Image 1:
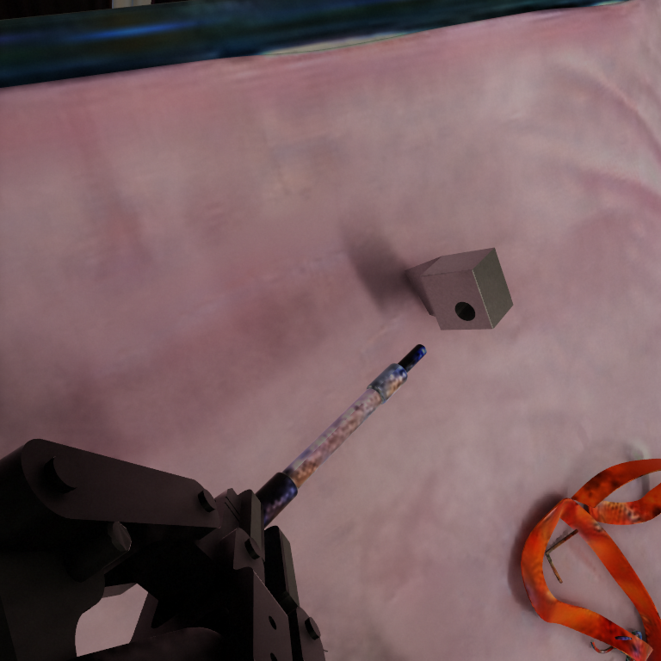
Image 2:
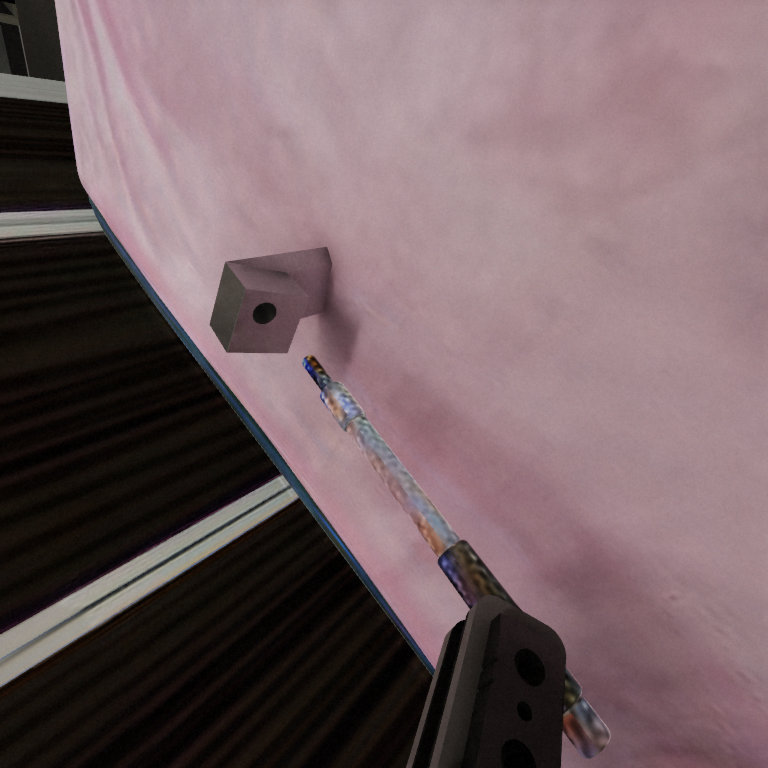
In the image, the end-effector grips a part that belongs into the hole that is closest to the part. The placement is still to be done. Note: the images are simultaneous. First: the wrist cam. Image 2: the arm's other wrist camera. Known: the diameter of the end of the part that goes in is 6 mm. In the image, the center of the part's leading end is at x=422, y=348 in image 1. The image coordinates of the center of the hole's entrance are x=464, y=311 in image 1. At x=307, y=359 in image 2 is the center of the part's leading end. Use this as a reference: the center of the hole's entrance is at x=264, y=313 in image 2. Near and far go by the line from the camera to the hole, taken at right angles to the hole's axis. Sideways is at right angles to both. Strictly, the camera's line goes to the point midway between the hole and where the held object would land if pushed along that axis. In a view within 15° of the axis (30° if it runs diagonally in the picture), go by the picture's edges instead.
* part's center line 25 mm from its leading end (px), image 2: x=338, y=400
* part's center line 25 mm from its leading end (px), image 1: x=391, y=379

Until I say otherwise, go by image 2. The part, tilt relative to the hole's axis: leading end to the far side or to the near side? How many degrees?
near side, 1°

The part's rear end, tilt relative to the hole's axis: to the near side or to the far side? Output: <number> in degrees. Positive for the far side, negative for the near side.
1
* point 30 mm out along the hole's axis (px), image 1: x=434, y=344
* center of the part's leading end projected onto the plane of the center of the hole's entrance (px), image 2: x=272, y=315

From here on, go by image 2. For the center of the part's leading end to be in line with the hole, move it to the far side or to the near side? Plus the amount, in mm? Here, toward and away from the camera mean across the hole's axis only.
near side, 3.3 mm

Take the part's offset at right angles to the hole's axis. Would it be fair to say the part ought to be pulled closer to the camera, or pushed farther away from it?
pulled

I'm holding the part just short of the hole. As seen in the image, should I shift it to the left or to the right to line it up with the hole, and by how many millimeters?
To the left, 2.4 mm

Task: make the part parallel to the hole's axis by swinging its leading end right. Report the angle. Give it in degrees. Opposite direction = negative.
-1
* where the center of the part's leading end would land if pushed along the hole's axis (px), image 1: x=457, y=311
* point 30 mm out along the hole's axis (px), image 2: x=294, y=352

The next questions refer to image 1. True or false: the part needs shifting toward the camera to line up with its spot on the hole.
True

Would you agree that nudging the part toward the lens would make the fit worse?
No
